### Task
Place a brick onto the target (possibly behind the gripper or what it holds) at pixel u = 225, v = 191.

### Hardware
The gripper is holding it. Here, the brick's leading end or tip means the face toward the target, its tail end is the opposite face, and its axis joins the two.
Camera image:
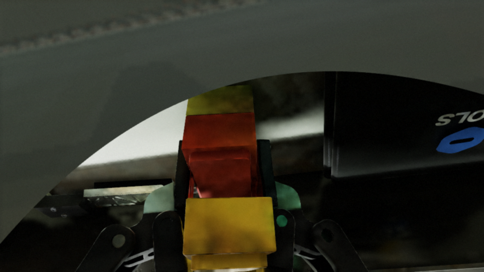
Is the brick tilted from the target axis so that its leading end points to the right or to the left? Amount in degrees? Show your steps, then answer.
Leading end at (225, 215)
20 mm back along its center line: (225, 261)
If it were straight, that would be at (224, 260)
The difference has a component of 0.9 px to the right
At about 2.31 px/mm, that's 0.9 / 2.31 = 0.4 mm
Its tail end leans asin(0.4 / 20) = 1° that way, so its leading end points to the left
So: 1° left

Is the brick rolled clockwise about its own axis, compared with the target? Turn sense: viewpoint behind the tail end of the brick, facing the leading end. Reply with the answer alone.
Yes

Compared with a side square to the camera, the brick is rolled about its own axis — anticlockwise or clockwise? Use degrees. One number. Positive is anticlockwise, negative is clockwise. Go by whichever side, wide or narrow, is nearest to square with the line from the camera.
-3

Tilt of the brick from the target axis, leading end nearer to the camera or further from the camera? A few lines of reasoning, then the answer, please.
If it were straight, the brick would be seen about 68° from end-on
It's seen about 79° from end-on
Its tail end leans 79 - 68 = 11° further from the camera, so its leading end points nearer to the camera
So: Nearer

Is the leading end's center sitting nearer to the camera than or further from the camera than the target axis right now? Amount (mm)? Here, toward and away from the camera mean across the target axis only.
0.3 mm further

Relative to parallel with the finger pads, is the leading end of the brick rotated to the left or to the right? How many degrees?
1° left
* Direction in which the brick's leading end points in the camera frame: [-0.04, -0.88, 0.47]
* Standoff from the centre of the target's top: 12.1 mm
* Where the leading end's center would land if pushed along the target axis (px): (225, 191)
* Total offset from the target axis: 0.3 mm
